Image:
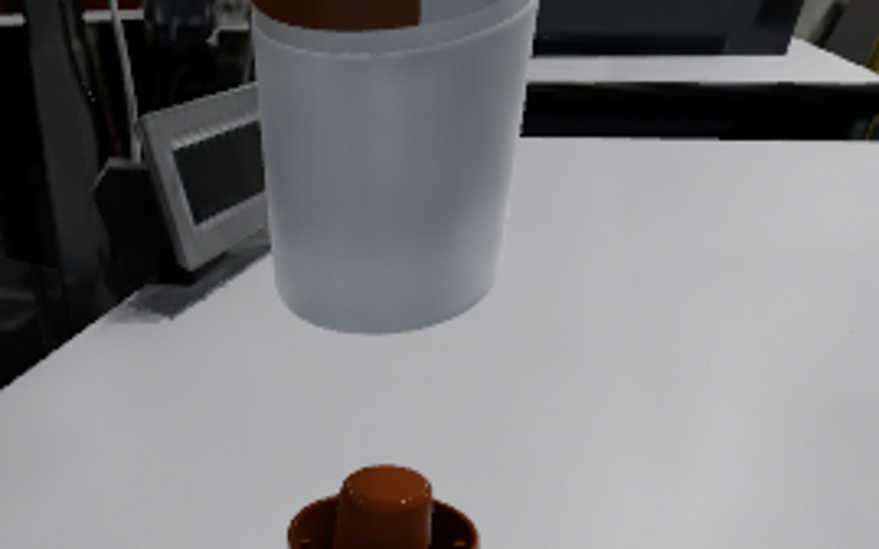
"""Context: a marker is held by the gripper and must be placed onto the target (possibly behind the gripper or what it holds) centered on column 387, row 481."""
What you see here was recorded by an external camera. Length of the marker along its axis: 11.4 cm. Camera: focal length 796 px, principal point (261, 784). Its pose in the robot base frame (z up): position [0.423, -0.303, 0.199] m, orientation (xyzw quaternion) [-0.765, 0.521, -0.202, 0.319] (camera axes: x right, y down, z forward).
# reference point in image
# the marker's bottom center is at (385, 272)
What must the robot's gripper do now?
Tilt the marker's top 3.0° to the right and 14.4° away from the viewer, pivoting on its bottom. Shift the marker 2 mm to the right. Then slide it straight on.
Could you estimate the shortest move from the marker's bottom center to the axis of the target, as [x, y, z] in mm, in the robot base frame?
[0.6, -1.6, 0.0]
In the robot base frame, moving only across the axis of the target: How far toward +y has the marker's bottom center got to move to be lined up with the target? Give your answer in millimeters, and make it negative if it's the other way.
-2
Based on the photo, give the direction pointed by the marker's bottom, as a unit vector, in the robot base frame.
[0.25, 0.01, -0.97]
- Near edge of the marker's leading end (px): (380, 337)
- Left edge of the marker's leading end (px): (275, 277)
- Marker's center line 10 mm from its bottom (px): (389, 119)
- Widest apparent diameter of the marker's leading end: 226 px
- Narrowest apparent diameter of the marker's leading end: 120 px
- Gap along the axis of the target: 17 mm
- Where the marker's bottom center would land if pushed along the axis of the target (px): (369, 482)
